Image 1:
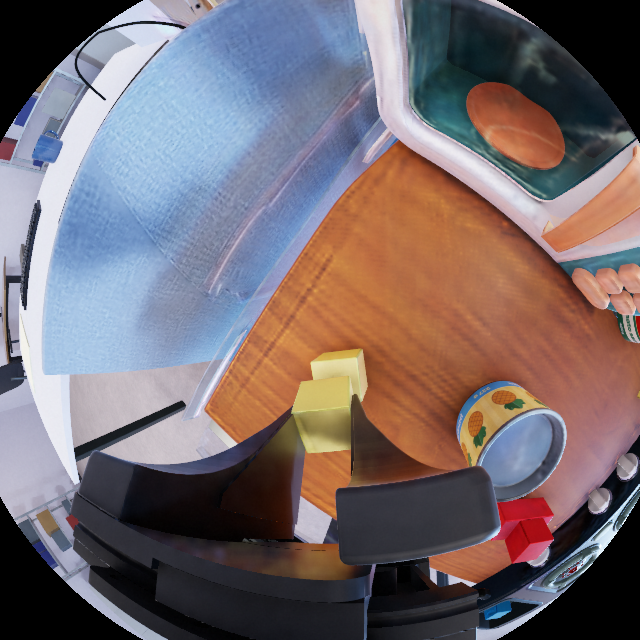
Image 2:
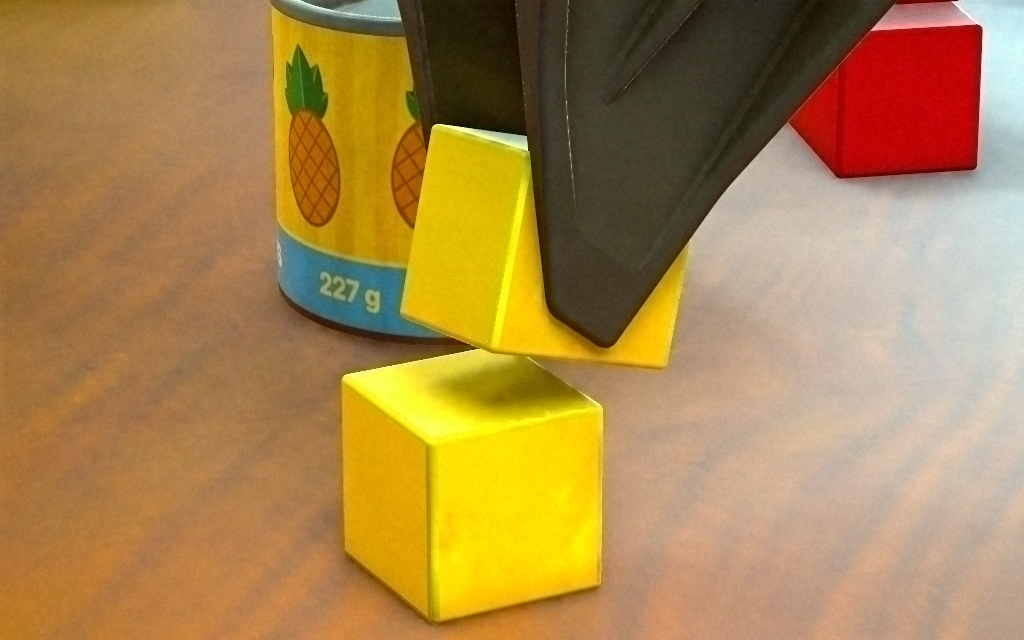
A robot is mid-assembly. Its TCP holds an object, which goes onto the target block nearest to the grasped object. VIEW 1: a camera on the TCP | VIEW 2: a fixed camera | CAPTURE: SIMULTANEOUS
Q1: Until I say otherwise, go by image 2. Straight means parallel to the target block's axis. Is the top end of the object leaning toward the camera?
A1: No

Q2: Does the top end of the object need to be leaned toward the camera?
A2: Yes

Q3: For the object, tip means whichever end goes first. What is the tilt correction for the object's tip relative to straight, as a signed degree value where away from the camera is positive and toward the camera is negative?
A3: +14°

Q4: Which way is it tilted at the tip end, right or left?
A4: left

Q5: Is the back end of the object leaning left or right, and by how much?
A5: Right, 10°

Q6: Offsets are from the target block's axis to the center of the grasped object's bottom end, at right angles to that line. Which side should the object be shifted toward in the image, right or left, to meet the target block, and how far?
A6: Left, 8.9 mm

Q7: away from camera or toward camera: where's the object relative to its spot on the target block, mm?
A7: away from camera, 0.9 mm

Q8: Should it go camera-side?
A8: Yes.

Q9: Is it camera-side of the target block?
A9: No.
